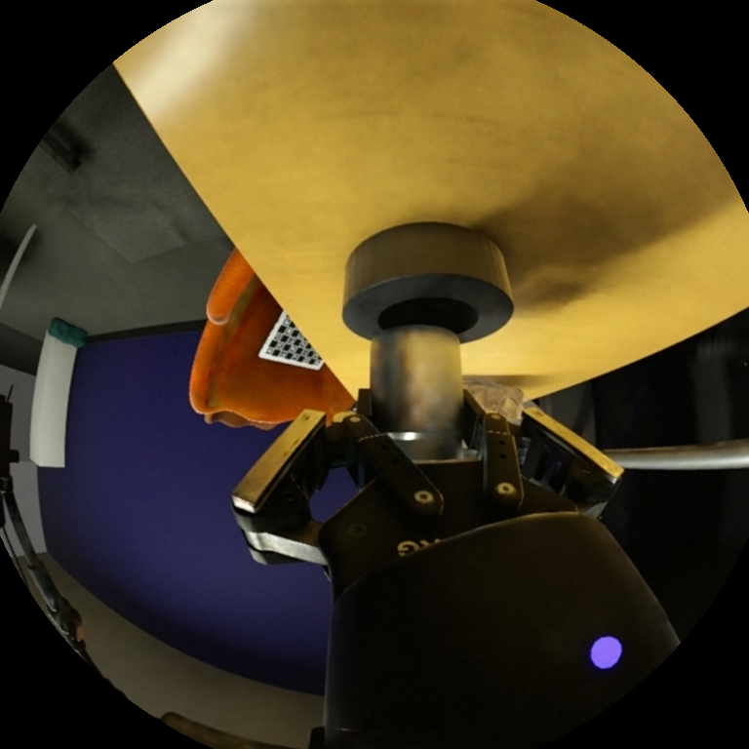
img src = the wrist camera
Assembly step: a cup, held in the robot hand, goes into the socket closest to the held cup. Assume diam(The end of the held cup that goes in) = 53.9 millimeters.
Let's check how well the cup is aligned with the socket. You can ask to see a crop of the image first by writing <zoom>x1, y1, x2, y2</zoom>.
<zoom>310, 190, 600, 480</zoom>
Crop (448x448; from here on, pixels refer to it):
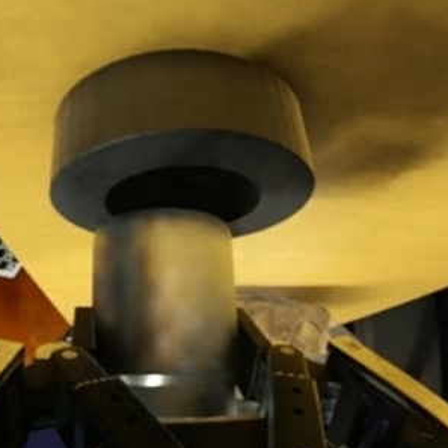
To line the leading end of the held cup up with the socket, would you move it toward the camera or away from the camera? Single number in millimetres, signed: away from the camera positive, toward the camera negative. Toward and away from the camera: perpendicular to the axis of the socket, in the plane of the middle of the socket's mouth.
-15.3
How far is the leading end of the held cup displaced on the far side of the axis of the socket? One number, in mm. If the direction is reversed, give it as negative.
15.3
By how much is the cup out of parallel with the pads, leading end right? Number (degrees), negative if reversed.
-0.4
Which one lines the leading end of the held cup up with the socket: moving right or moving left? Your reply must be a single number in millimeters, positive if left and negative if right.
-8.2
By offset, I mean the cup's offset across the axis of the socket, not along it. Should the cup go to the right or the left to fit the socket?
It should go to the right.
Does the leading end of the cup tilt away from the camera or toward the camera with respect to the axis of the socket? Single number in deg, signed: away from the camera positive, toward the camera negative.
-5.0
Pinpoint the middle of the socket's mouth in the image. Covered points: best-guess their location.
[182, 203]
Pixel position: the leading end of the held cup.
[161, 225]
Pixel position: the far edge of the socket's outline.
[182, 230]
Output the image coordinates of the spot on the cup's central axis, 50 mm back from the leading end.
[164, 356]
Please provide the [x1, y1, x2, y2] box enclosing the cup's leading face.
[98, 205, 224, 241]
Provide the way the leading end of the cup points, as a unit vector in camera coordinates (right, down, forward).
[0.00, -0.99, 0.14]
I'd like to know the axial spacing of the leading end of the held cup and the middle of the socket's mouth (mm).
2.5 mm
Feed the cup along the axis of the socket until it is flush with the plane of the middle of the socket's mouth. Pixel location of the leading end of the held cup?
[161, 219]
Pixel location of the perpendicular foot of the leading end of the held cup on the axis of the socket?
[183, 209]
